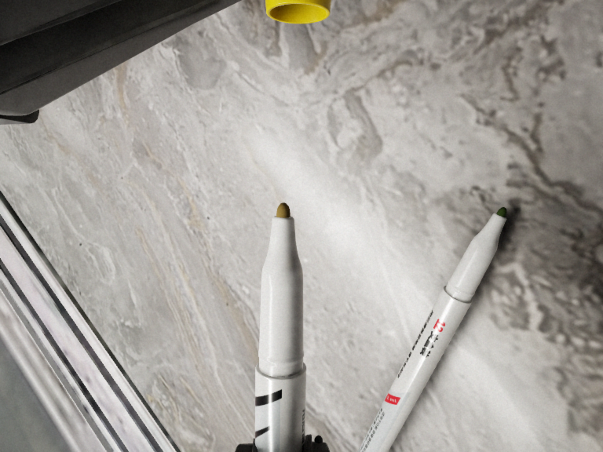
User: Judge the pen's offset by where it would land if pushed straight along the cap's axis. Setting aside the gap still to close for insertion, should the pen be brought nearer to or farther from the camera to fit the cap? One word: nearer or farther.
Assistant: nearer

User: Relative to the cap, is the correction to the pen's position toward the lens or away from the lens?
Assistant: Toward the lens

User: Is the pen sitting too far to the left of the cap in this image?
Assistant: Yes

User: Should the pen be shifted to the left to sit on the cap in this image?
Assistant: No
